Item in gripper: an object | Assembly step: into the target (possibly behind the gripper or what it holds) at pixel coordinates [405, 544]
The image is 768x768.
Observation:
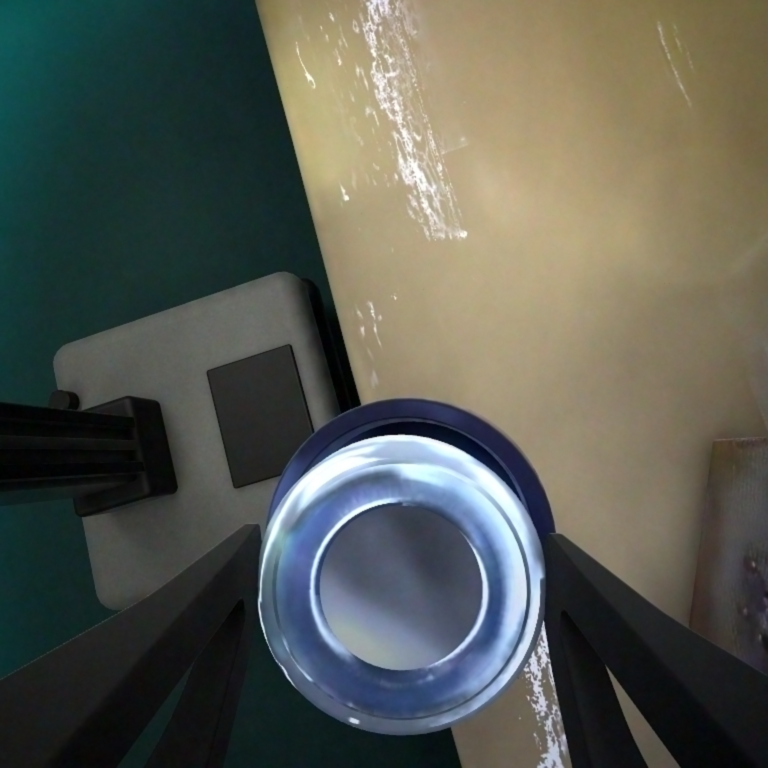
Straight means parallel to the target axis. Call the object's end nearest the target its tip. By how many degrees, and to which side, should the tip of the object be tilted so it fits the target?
7° to the right
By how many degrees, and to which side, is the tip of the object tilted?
7° to the left
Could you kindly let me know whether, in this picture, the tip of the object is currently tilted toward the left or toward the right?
The tip is tilted toward the left.
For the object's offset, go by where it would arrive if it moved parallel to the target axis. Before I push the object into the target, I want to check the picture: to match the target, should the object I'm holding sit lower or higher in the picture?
higher
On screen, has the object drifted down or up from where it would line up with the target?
Down
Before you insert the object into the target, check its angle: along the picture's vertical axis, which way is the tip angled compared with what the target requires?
Up
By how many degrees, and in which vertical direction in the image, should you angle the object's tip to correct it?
5° down
